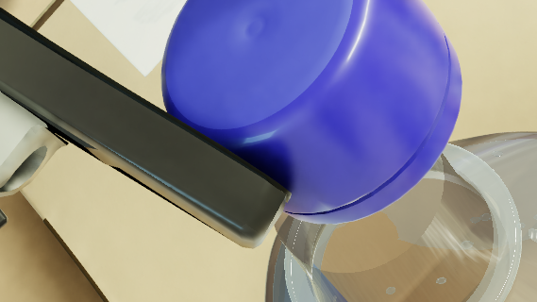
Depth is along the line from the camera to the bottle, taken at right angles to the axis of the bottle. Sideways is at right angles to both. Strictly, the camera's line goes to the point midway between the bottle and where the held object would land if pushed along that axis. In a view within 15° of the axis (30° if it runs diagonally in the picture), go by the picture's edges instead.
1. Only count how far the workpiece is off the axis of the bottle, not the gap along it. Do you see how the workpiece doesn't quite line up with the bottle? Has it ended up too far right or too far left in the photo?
It's ended up too far right.

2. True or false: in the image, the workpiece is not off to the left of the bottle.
True

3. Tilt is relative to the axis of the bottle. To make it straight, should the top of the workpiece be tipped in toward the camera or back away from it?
It should be tipped 7 degrees in toward the camera.

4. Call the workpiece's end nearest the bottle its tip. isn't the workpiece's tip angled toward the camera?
yes

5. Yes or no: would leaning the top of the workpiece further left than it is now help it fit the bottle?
no

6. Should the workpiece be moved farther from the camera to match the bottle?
No
